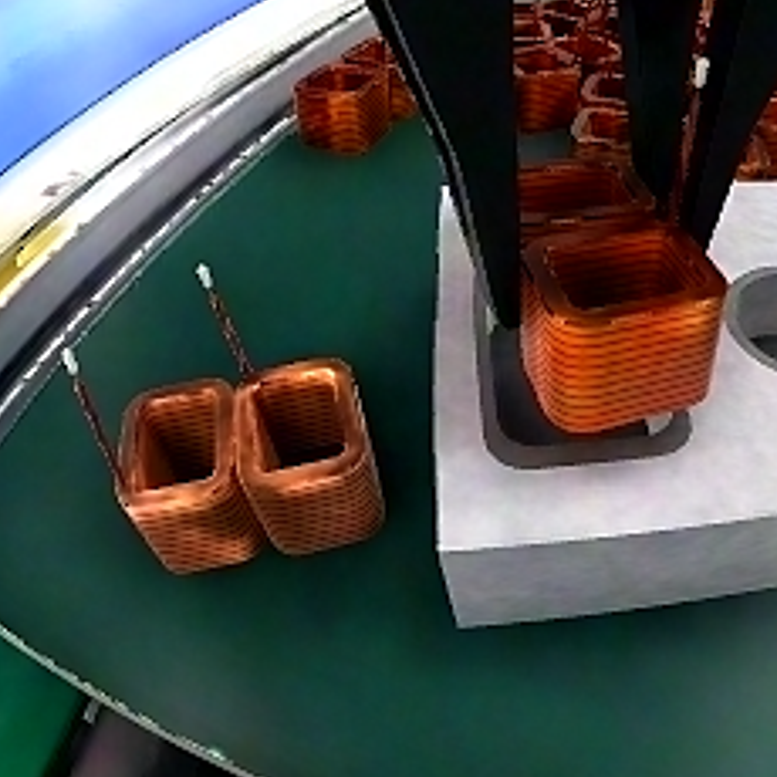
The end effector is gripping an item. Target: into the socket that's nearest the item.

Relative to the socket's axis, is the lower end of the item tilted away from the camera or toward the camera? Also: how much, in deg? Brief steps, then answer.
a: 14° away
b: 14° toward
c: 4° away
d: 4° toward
If it were straight, the item would be seen about 48° from end-on
It's seen about 52° from end-on
Its tail end leans 52 - 48 = 4° away from the camera, so its lower end points toward the camera
Answer: d
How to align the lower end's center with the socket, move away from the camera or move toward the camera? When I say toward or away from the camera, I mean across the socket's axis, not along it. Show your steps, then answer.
Lower end at (588, 326), socket at (569, 332)
Gap along the axis ≈ 4.4 mm
Pushed straight in, it lands at (586, 343)
Its miss has a component of 10.2 px toward the camera
Scale that way ≈ 3.51 px/mm
Offset = 10.2 / 3.51 = 2.9 mm
Answer: Away
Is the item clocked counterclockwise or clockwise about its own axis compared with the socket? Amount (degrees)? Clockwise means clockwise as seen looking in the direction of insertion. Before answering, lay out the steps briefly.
Across its lower end, its midline runs from (510, 341) to (661, 312)
Matched to the socket, that would run from (507, 331) to (666, 321)
So it's rolled about 11° counterclockwise
Answer: Counterclockwise, 11°
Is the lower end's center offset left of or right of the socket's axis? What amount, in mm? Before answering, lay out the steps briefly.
Lower end at (588, 326), socket at (569, 332)
Gap along the axis ≈ 4.4 mm
Pushed straight in, it lands at (586, 343)
Its miss has a component of 18.2 px right
Scale that way ≈ 5.12 px/mm
Offset = 18.2 / 5.12 = 3.6 mm
Answer: Right, 3.6 mm
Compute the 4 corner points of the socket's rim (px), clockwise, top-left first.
(484, 251), (625, 246), (679, 434), (495, 449)
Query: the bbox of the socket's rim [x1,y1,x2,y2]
[484, 246, 679, 449]
